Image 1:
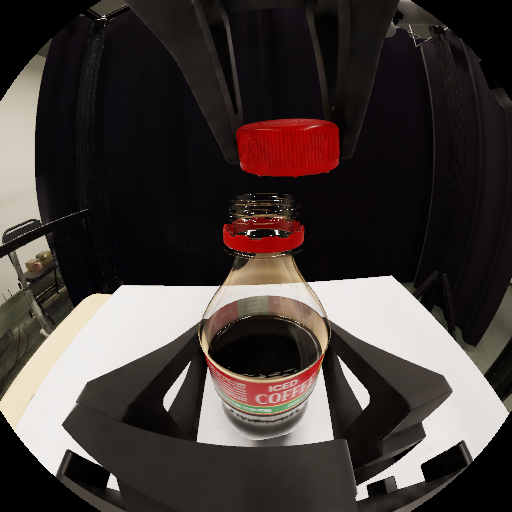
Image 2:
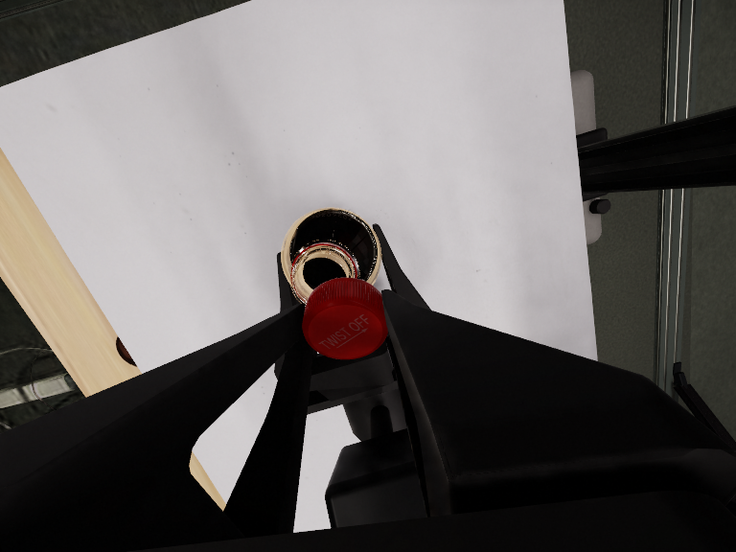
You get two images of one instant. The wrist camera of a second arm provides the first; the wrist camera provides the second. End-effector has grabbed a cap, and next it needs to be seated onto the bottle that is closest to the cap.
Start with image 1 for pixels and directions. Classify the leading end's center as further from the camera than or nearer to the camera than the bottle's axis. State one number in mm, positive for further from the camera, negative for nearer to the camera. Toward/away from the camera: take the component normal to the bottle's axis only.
-8.8

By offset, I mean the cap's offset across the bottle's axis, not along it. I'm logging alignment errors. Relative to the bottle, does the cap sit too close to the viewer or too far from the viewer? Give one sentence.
It sits too close to the viewer.

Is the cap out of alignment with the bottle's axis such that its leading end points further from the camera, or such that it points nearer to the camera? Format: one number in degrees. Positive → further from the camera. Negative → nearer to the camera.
18

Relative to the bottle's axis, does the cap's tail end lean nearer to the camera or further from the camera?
nearer

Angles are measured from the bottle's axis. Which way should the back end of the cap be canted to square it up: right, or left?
It should be canted right.

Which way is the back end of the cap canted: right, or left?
It's canted left.

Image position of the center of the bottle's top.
(262, 196)

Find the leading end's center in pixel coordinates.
(289, 161)

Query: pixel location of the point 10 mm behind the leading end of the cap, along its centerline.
(287, 130)

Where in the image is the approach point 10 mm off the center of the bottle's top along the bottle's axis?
(262, 168)

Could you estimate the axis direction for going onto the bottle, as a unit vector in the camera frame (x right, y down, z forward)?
[0.03, 0.92, 0.40]

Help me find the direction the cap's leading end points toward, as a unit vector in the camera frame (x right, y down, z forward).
[0.13, 0.74, 0.66]

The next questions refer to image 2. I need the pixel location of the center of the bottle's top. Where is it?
(321, 283)

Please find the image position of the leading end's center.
(346, 309)

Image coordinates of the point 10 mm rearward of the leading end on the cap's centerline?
(345, 328)

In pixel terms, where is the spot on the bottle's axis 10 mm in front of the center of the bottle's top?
(318, 291)

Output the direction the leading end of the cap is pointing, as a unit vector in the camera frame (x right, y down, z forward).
[-0.05, -0.55, 0.83]

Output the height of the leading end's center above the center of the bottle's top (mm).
11.8 mm

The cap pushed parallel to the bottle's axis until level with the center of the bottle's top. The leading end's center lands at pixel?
(347, 298)

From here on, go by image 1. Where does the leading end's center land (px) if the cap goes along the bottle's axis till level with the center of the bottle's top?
(289, 199)
